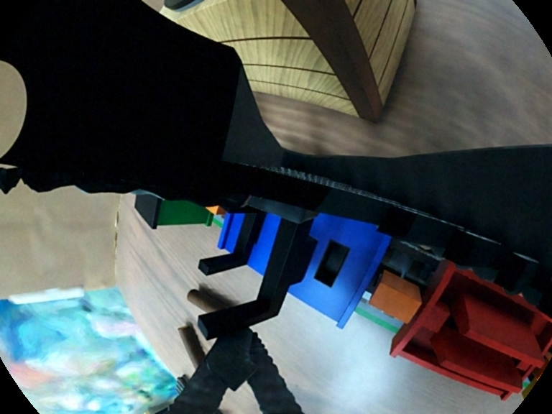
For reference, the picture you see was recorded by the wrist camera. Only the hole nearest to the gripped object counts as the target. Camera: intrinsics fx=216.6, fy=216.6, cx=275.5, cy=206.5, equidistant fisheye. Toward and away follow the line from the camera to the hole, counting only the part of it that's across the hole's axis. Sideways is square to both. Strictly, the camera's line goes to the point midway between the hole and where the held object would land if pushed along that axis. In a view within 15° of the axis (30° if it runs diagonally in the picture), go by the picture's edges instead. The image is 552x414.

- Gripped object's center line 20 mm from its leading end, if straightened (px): [280, 267]
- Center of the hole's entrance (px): [331, 264]
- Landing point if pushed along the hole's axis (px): [325, 247]
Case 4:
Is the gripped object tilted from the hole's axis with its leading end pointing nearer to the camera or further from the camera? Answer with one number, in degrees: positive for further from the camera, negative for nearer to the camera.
-12.3
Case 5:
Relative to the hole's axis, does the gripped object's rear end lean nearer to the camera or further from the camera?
Further
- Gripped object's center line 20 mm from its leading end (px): [269, 264]
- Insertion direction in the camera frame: [0.54, 0.02, 0.84]
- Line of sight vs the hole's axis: 22.3°
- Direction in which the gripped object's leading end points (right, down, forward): [0.73, 0.02, 0.68]
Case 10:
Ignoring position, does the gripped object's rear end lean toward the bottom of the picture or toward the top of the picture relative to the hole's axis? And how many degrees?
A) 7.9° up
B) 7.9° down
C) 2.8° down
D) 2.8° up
A
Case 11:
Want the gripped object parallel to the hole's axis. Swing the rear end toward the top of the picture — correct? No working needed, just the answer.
No
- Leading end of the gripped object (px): [305, 256]
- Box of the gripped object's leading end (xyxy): [292, 231, 320, 280]
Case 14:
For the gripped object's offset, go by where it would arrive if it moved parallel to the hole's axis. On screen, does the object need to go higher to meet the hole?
No
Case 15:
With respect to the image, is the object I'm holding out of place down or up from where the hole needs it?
up
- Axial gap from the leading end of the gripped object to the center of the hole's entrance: 23.7 mm
